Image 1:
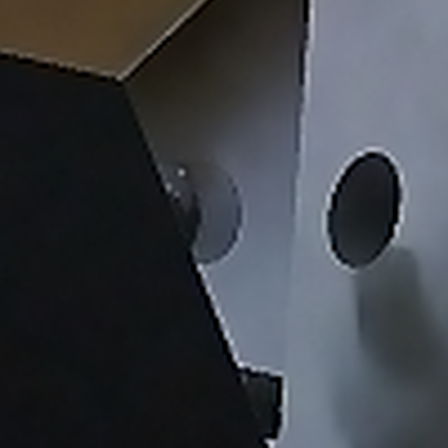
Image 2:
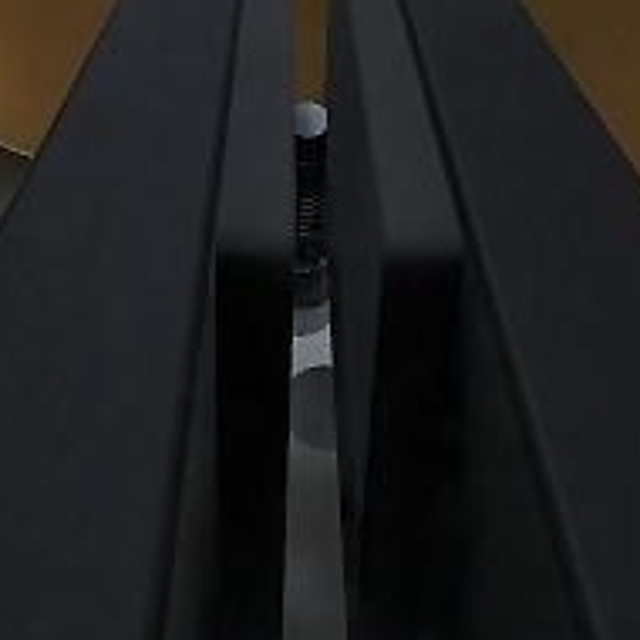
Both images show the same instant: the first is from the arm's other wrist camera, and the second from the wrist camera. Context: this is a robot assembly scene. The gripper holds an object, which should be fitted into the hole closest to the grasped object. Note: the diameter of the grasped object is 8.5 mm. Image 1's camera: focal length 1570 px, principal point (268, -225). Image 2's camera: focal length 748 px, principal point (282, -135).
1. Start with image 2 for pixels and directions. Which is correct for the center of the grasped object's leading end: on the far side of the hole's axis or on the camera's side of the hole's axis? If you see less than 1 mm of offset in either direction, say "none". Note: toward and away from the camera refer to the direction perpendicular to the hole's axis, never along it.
Camera's side

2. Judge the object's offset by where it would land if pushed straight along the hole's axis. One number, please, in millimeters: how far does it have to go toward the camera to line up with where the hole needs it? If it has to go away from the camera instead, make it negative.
-2 mm

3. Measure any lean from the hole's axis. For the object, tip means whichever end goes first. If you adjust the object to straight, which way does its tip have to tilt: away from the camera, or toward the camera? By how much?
Toward the camera, 20 degrees

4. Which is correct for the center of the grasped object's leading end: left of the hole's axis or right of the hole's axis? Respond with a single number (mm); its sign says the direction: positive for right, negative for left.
-3
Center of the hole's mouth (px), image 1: (363, 209)
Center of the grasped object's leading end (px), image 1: (207, 212)
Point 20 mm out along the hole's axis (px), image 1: (179, 153)
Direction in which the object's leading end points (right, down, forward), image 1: [0.67, 0.17, 0.72]
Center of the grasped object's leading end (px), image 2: (298, 295)
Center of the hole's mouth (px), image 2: (328, 405)
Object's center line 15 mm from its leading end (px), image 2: (303, 202)
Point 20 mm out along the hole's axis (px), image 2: (333, 241)
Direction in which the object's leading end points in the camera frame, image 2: [-0.02, 0.86, 0.51]
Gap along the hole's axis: 15 mm
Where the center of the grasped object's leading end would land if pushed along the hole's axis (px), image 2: (296, 421)
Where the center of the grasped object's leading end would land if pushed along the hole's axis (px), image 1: (347, 251)
